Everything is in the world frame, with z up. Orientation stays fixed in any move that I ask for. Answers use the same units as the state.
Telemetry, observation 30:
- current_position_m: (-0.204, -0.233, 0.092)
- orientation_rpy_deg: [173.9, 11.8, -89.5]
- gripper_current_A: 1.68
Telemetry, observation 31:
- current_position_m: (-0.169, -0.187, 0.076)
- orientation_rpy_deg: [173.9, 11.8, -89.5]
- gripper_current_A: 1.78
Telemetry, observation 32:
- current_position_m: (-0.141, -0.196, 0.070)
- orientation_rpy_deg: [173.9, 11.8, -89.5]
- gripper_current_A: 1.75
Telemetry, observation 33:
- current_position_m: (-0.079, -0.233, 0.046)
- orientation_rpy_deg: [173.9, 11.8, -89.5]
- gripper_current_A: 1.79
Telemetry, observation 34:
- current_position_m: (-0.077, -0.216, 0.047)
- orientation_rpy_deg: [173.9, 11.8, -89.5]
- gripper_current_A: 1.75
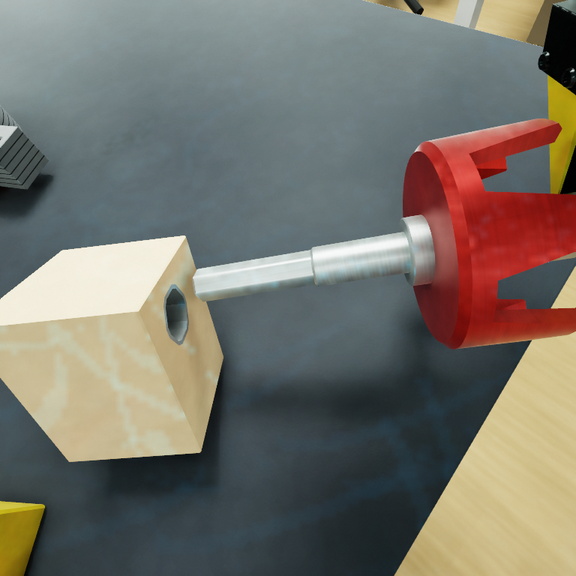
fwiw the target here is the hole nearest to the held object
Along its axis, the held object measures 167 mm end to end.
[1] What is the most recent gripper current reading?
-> 1.75 A
